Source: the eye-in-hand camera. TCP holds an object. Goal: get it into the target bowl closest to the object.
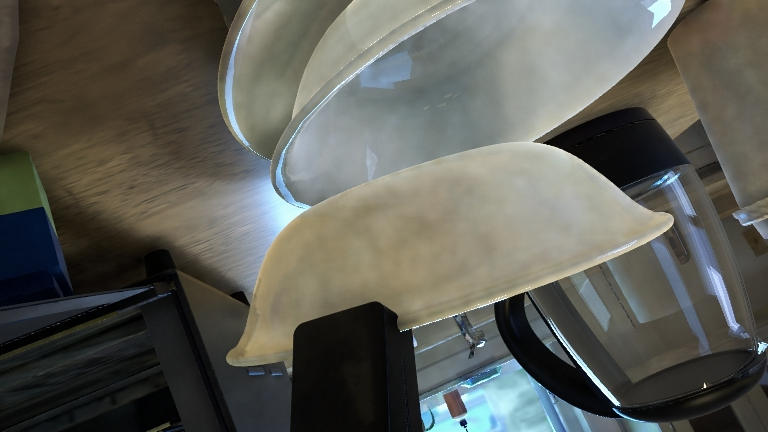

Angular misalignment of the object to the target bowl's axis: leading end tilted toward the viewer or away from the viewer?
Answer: toward

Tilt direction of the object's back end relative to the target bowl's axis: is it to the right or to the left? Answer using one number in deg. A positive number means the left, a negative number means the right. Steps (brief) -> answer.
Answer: Leading end at (407, 182)
30 mm back along its center line: (436, 271)
If it were straight, that would be at (446, 267)
The difference has a component of 11.3 px to the left
At about 3.16 px/mm, that's 11.3 / 3.16 = 3.6 mm
Its back end leans asin(3.6 / 30) = 7° that way, so its leading end points to the right
Answer: 7

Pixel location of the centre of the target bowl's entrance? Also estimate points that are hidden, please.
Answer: (475, 114)

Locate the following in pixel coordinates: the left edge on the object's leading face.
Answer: (296, 221)

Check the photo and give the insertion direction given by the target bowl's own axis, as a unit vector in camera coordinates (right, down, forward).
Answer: [-0.39, -0.89, 0.24]

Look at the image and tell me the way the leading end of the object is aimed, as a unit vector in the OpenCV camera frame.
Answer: [-0.31, -0.95, 0.07]

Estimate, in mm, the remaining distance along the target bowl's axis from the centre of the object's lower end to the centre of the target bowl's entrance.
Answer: 11.5 mm

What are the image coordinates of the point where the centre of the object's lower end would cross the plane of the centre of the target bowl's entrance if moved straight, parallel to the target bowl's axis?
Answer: (393, 152)
